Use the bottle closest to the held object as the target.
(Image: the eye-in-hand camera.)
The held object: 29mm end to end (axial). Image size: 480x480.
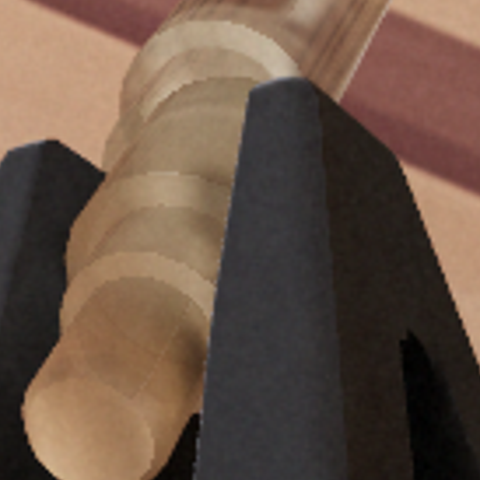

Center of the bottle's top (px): (180, 173)
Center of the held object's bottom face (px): (242, 179)
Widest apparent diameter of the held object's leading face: 226 px
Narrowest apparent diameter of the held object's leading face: 191 px
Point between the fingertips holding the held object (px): (200, 140)
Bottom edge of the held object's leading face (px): (245, 278)
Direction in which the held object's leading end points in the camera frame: [0.27, -0.39, 0.88]
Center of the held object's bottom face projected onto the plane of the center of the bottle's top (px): (255, 156)
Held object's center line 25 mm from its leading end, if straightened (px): (137, 353)

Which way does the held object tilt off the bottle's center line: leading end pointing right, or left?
Right

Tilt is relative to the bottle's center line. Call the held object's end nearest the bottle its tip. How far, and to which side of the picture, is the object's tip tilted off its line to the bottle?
3.1° to the right

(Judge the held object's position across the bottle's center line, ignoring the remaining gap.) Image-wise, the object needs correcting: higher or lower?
Lower

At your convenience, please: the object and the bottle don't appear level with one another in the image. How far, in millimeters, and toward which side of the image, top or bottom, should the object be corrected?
Toward the bottom, 1.6 mm

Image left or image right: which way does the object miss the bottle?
Image right

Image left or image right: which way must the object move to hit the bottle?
Image left

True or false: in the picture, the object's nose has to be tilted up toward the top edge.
False

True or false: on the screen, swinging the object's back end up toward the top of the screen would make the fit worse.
False
